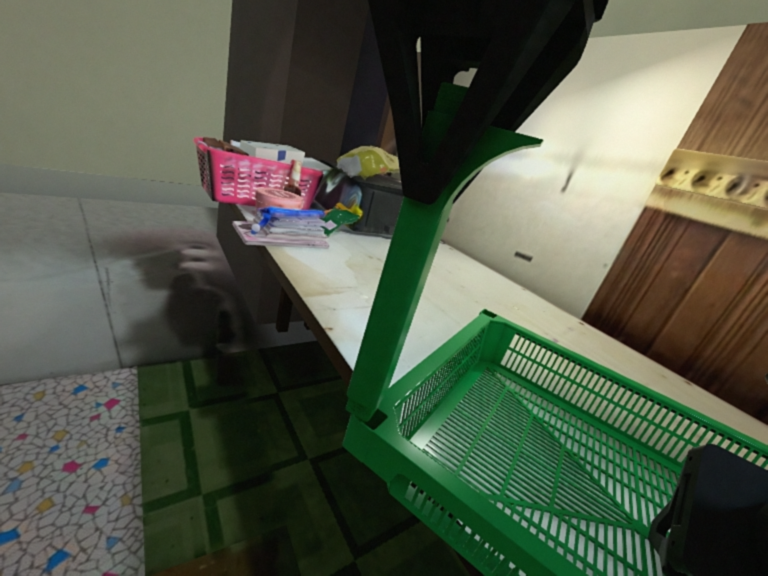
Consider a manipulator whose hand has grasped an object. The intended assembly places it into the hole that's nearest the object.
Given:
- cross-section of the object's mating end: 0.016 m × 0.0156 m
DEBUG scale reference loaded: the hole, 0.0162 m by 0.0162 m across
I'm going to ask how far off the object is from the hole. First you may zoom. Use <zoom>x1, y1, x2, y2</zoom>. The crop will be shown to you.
<zoom>290, 350, 410, 470</zoom>
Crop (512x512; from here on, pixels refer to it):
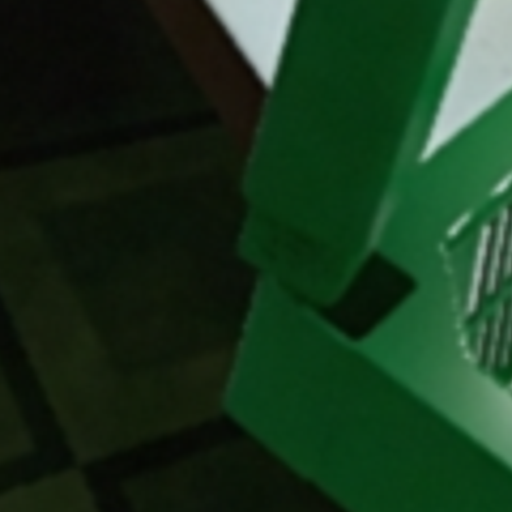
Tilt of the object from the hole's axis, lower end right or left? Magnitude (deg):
0 deg
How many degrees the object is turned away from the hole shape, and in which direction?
11° counterclockwise
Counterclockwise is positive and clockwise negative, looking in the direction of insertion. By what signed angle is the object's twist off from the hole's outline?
+11°
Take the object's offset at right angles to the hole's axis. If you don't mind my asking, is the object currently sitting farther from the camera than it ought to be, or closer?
closer
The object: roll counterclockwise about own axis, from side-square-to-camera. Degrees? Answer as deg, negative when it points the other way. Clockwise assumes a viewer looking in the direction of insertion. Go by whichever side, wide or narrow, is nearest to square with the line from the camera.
-15
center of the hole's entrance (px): (345, 280)
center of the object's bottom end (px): (307, 248)
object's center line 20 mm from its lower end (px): (342, 138)
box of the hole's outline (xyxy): [267, 221, 420, 345]
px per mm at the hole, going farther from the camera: 5.1
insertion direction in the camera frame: [-0.26, 0.89, 0.38]
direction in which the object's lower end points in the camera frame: [-0.26, 0.88, 0.38]
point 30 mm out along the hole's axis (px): (398, 115)
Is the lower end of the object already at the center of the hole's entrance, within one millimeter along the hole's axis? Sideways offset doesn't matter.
no
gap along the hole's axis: 5 mm
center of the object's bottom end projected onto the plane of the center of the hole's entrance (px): (299, 273)
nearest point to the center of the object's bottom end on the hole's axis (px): (353, 255)
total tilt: 0 deg
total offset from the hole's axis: 7 mm
